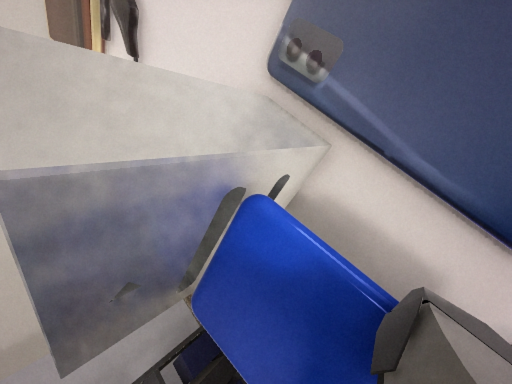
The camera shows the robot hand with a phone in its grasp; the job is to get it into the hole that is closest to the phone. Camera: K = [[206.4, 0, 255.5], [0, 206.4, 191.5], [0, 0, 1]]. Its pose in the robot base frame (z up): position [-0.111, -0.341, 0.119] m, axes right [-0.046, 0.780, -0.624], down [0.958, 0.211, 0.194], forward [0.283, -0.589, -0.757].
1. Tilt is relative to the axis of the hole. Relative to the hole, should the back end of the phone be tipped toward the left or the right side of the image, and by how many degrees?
Toward the left side, 6.1 degrees

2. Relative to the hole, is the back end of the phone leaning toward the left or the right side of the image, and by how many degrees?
Toward the right side, 6.1 degrees

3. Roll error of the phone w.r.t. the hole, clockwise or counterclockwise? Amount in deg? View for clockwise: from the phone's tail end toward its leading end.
6.6 degrees clockwise

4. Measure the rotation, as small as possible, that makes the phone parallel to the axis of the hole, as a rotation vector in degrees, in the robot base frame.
[3, -2, -5]

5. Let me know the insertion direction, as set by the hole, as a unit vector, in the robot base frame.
[-0.51, -0.86, 0.00]

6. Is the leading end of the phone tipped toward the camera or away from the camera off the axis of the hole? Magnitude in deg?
1.9 degrees away

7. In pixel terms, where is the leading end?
x=215, y=253

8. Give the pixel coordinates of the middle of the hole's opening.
x=205, y=250

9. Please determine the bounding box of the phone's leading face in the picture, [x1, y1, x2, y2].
[187, 192, 252, 300]

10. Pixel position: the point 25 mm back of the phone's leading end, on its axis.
x=255, y=295

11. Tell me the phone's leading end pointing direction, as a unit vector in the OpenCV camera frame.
[-0.72, -0.59, 0.35]

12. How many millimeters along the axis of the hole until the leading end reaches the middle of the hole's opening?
4 mm

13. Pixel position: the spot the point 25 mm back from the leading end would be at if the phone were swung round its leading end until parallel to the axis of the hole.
x=250, y=300

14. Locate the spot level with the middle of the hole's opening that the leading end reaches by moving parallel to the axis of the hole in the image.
x=210, y=246
